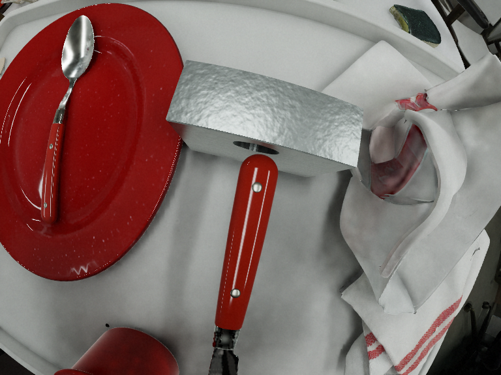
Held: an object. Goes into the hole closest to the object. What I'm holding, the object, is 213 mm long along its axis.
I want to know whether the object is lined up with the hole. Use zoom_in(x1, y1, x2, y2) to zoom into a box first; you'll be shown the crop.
zoom_in(110, 100, 320, 310)
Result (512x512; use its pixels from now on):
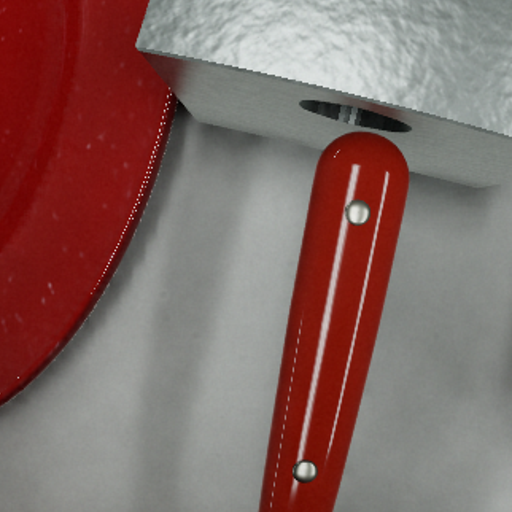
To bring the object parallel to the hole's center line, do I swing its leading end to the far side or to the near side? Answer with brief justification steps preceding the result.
Leading end at (371, 133)
50 mm back along its center line: (320, 382)
If it were straight, that would be at (315, 377)
The difference has a component of 4.1 px to the near side
At about 1.26 px/mm, that's 4.1 / 1.26 = 3.3 mm
Its back end leans asin(3.3 / 50) = 4° that way, so its leading end points to the far side
=> Near side
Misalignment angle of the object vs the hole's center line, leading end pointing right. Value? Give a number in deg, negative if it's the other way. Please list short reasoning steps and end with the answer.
Leading end at (371, 133)
50 mm back along its center line: (320, 382)
If it were straight, that would be at (315, 377)
The difference has a component of 5.8 px right
At about 5.08 px/mm, that's 5.8 / 5.08 = 1.1 mm
Its back end leans asin(1.1 / 50) = 1° that way, so its leading end points left
=> -1
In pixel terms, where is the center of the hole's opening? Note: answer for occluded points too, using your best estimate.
(355, 116)
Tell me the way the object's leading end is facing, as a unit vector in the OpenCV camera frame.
[0.20, -0.97, 0.11]
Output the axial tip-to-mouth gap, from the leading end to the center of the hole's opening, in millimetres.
2.5
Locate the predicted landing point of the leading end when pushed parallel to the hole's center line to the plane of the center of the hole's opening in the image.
(374, 121)
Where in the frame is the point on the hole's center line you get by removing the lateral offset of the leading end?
(352, 128)
